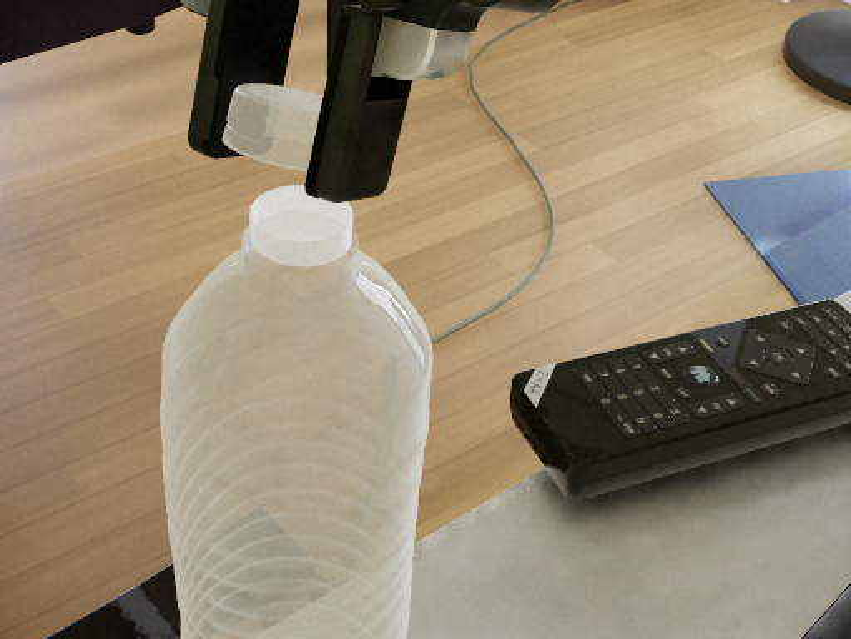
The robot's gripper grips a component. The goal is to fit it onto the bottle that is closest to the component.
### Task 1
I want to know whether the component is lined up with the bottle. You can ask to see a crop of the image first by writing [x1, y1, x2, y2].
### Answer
[170, 40, 400, 270]
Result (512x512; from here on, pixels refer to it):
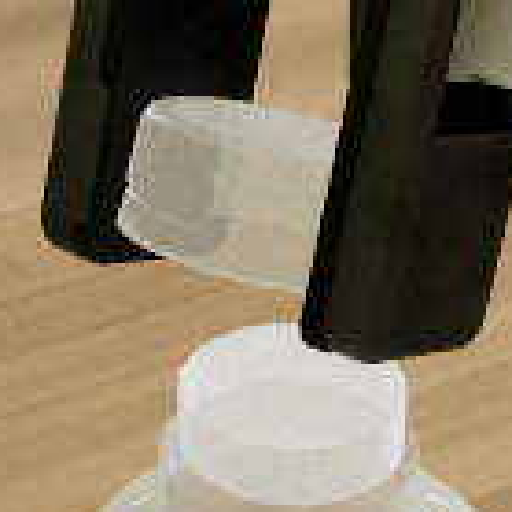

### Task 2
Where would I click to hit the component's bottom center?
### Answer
(264, 253)

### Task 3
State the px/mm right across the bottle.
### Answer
10.5

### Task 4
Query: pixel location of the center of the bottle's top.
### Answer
(293, 383)

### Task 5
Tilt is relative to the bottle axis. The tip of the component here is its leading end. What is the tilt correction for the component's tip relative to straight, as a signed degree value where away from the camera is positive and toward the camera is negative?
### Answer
+18°

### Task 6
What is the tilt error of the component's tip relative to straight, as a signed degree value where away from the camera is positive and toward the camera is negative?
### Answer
-18°

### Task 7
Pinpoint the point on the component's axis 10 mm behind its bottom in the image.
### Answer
(285, 148)

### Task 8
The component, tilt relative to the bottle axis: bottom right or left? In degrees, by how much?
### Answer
left, 11°

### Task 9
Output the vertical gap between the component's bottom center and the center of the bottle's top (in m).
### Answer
0.0128 m

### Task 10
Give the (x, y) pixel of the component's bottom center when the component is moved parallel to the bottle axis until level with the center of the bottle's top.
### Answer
(263, 370)

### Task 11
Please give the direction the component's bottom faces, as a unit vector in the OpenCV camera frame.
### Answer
[-0.23, 0.92, 0.31]

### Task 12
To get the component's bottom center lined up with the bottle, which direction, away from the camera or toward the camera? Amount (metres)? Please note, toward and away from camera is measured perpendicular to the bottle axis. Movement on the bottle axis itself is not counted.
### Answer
toward, 0.0023 m

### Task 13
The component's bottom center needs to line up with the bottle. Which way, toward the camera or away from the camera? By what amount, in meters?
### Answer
toward, 0.0023 m

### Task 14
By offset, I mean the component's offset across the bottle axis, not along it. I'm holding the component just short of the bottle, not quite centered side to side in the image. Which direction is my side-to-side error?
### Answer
Leftward.

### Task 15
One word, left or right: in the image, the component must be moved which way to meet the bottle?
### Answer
right
